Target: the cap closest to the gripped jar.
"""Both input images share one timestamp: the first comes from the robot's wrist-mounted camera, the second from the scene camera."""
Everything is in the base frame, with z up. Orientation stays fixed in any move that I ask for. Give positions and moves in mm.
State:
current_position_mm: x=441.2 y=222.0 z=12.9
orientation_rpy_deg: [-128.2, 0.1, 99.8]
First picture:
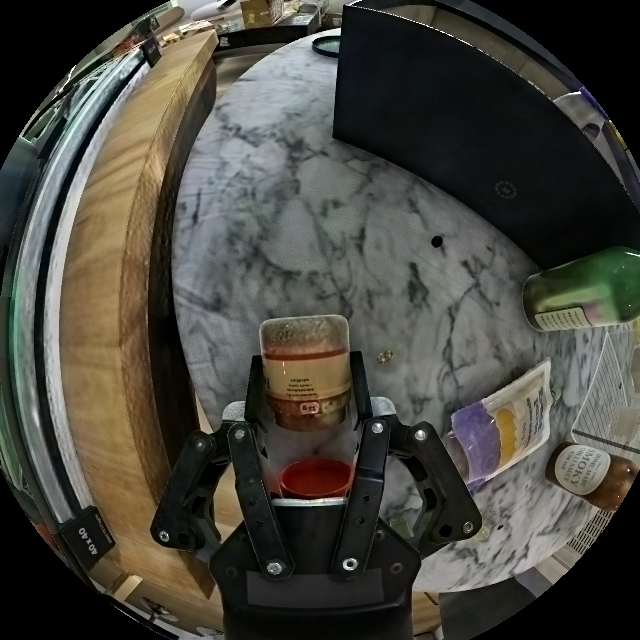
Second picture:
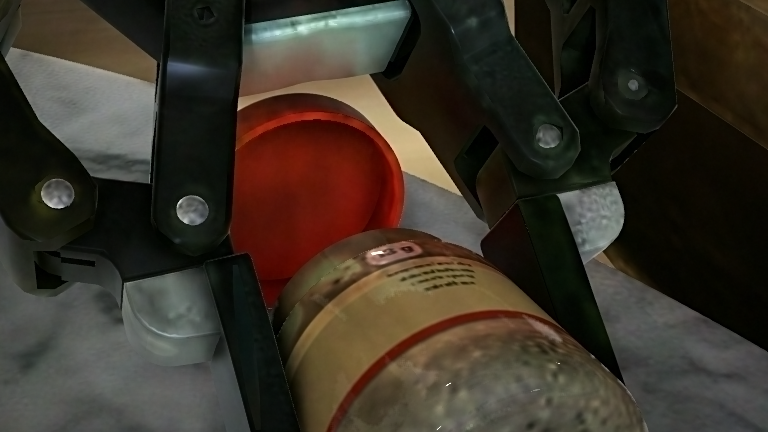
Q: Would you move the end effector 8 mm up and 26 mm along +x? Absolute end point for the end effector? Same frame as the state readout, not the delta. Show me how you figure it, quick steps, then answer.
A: Now at x=441.2 y=222.0 z=12.9
Move by x=26.0 y=0.0 z=8.0
x: 441.2 + 26.0 = 467.2
y: 222.0 + 0.0 = 222.0
z: 12.9 + 8.0 = 20.9
Answer: x=467.2 y=222.0 z=20.9
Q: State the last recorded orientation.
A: [-128.2, 0.1, 99.8]
